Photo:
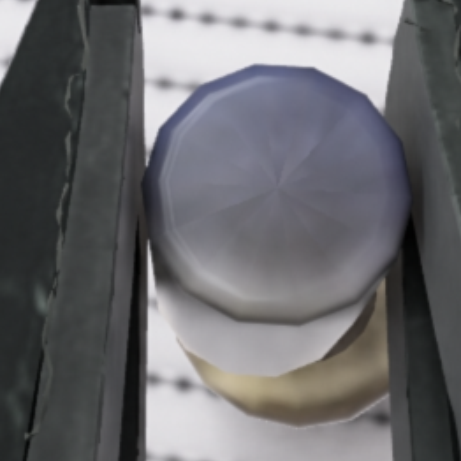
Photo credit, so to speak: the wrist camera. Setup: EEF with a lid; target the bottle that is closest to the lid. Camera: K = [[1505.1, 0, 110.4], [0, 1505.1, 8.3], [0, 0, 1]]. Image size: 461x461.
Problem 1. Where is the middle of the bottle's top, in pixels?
[298, 283]
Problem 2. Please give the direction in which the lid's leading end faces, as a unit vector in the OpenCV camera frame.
[0.07, 0.28, 0.96]
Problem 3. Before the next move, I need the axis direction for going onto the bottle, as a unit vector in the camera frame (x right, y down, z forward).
[0.15, 0.20, 0.97]
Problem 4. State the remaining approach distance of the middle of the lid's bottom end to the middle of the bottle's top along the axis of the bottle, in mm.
Unclear from nearly end-on: probably 0 to 4 mm. A look from the side would help.
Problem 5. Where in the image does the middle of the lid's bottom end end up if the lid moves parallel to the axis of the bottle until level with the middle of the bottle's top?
[259, 273]
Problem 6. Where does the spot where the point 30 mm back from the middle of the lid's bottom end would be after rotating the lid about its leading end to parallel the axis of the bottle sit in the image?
[227, 255]
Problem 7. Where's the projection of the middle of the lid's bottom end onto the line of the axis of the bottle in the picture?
[298, 282]
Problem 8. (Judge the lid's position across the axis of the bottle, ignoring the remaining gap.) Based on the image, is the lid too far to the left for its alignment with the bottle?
Yes
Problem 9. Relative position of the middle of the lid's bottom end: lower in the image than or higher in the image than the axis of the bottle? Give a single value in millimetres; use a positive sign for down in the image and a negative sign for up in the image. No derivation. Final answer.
-0.8
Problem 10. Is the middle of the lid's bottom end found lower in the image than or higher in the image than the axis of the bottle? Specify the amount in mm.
Higher, 0.8 mm
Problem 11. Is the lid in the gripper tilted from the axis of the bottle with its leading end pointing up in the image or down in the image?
Down
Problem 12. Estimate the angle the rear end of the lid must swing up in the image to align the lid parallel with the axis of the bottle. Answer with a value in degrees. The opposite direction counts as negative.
-4
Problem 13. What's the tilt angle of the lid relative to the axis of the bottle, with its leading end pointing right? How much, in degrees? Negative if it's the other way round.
-5
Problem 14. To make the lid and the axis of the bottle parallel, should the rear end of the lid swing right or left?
Left
